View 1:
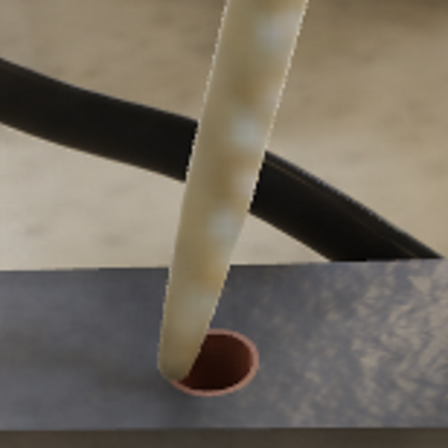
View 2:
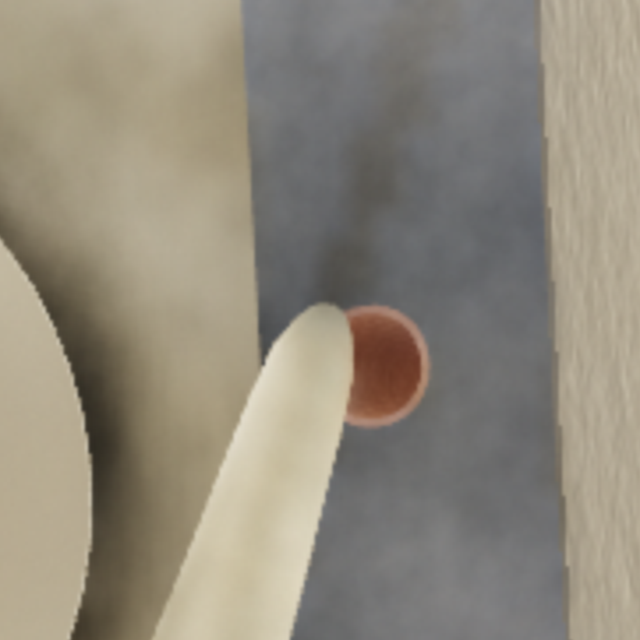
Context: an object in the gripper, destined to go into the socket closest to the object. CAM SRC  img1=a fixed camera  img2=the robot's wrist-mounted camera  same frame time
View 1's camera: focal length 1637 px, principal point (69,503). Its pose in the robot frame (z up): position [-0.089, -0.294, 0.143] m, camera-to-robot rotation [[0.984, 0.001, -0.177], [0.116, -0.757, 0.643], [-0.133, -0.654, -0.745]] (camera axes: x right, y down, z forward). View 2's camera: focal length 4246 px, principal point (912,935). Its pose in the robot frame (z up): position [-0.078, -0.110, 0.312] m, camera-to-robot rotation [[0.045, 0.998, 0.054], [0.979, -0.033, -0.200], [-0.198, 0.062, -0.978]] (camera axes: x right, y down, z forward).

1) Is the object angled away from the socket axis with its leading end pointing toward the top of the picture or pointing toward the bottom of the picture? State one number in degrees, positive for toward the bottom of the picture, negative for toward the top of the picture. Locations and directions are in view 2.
-11

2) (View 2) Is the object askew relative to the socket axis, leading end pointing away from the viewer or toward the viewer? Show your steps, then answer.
Leading end at (326,321)
50 mm back along its center line: (266,493)
If it were straight, that would be at (10,245)
The difference has a component of 276.9 px toward the viewer
At about 17.92 px/mm, that's 276.9 / 17.92 = 15.5 mm
Its tail end leans asin(15.5 / 50) = 18° that way, so its leading end points away from the viewer
Answer: Away

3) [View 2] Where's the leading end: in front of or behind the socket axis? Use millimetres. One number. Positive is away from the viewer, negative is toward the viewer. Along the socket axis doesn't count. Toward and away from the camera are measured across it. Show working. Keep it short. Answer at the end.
View 2: leading end at (326,321), socket at (371,366)
View 1: leading end at (171,376), socket at (211,362)
Let g be the gap along the axis, d the offset away from view 2's camera, and s the offset downward in view 2
s ≈ -2.2 mm
In view 2 it looks 3.3 mm out along the axis: 0.33 g + 0.95 d + 0.01 s = 3.3
In view 1 it looks -0.8 mm out along the axis: 0.72 g - 0.64 d - 0.27 s = -0.8
Solving: g = 0.9 mm, d = 3.2 mm
Answer: 3.2
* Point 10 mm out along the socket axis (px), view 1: (202,269)
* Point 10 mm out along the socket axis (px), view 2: (318,355)
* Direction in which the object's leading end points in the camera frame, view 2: [-0.07, -0.32, 0.94]
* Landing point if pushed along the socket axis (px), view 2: (331,322)
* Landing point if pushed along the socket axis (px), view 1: (172,384)
